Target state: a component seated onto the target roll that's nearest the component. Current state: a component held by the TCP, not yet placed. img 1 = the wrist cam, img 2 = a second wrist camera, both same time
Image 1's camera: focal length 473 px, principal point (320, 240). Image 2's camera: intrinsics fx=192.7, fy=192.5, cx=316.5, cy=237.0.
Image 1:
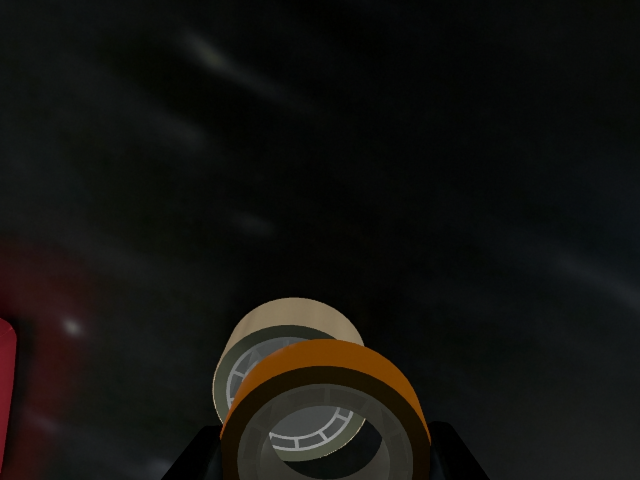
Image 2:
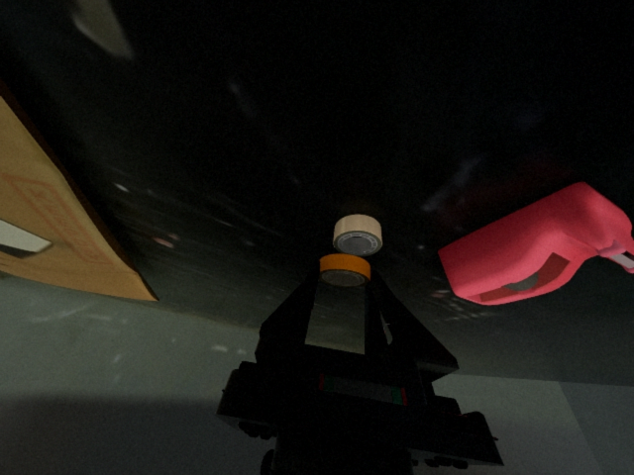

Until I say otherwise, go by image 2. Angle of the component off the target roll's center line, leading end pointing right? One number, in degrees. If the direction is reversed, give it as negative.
1
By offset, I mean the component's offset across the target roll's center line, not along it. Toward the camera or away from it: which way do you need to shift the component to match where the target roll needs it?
Toward
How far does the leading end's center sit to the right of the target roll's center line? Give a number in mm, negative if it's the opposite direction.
-10.5
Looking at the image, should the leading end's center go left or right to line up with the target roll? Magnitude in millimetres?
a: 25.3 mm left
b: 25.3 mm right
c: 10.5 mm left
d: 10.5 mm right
d
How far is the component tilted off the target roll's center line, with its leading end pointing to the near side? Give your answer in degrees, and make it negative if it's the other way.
5
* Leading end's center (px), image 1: (325, 428)
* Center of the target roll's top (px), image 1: (291, 396)
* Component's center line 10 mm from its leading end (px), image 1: (325, 457)
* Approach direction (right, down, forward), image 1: [0.03, -0.27, 0.96]
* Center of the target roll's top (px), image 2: (357, 244)
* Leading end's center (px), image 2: (343, 265)
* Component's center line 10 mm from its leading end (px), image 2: (343, 276)
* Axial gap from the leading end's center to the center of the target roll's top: 19.6 mm
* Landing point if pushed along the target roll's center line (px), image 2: (345, 245)
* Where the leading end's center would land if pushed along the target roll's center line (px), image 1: (327, 379)
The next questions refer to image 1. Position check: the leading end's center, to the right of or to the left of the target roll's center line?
Right
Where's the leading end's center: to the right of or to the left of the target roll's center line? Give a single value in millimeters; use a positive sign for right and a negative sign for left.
9.1
